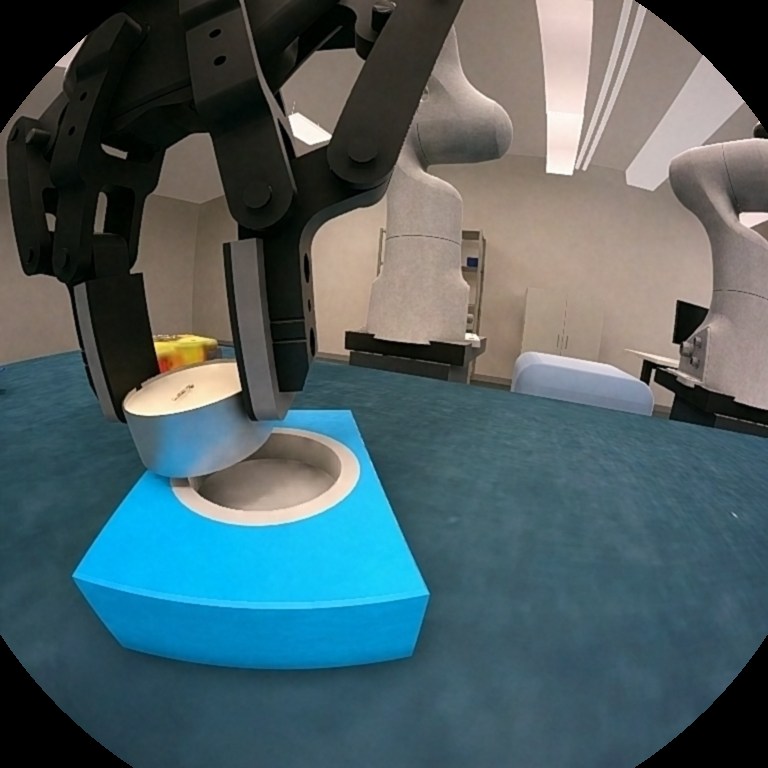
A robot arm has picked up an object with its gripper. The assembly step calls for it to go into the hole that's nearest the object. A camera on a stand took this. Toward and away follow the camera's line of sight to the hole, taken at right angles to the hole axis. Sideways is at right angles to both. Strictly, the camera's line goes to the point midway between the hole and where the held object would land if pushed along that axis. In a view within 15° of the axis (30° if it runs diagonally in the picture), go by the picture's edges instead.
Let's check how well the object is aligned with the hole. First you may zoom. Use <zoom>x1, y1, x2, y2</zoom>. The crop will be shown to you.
<zoom>70, 200, 430, 560</zoom>
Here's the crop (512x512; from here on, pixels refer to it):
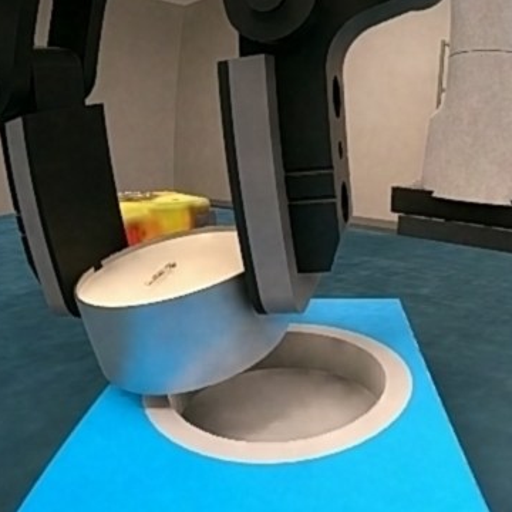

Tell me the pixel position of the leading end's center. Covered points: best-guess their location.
(193, 334)

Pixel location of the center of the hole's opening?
(275, 375)

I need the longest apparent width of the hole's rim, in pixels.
219

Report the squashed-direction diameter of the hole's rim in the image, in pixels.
110

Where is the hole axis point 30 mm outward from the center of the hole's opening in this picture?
(267, 204)

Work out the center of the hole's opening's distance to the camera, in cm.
8.2 cm

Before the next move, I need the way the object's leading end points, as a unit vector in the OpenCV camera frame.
[0.03, 0.93, 0.37]

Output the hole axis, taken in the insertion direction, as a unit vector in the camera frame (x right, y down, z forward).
[-0.07, 0.97, 0.24]

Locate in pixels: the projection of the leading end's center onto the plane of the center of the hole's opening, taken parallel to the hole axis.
(197, 361)

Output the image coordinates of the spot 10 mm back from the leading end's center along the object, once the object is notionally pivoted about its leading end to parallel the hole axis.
(187, 282)

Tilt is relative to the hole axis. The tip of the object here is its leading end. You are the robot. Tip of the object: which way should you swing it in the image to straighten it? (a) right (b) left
b

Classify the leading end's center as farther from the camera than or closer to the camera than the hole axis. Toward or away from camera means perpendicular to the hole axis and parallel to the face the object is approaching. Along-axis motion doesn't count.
Farther

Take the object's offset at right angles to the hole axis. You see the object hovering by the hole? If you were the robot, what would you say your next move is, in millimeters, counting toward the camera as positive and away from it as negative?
+8.7 mm

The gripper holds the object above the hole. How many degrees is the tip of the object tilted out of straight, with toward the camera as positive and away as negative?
-4°

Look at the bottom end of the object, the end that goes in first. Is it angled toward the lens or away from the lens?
away

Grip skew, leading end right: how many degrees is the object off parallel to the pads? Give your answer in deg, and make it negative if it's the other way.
0
